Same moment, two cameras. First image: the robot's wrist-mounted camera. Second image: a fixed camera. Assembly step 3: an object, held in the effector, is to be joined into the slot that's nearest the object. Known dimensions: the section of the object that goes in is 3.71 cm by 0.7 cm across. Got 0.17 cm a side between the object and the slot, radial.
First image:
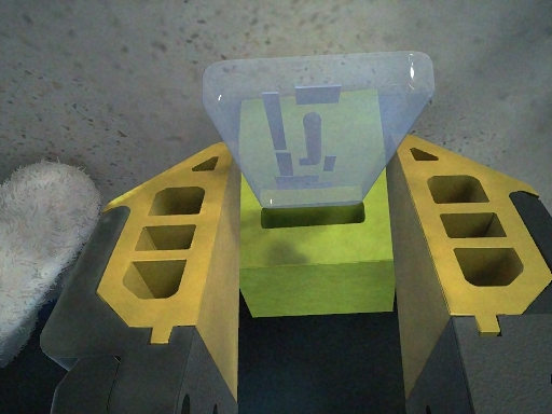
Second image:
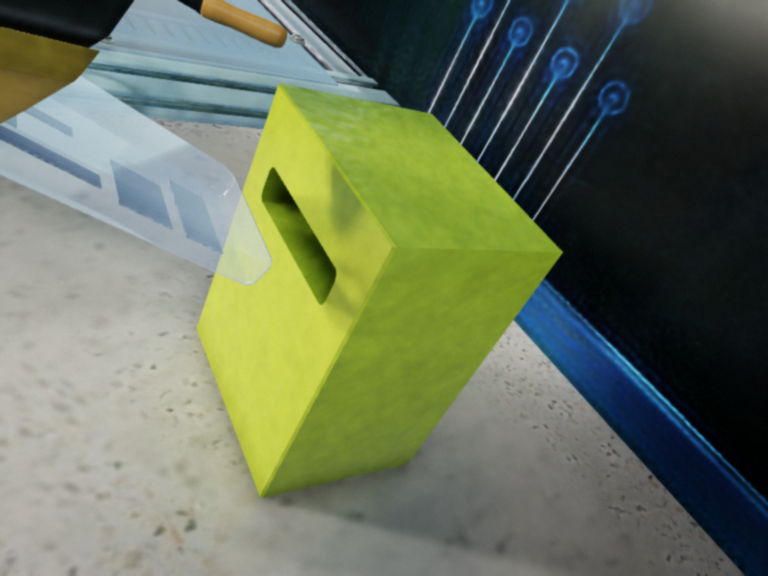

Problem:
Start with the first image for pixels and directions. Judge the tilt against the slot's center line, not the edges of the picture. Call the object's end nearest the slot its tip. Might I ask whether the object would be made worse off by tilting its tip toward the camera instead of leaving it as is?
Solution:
No
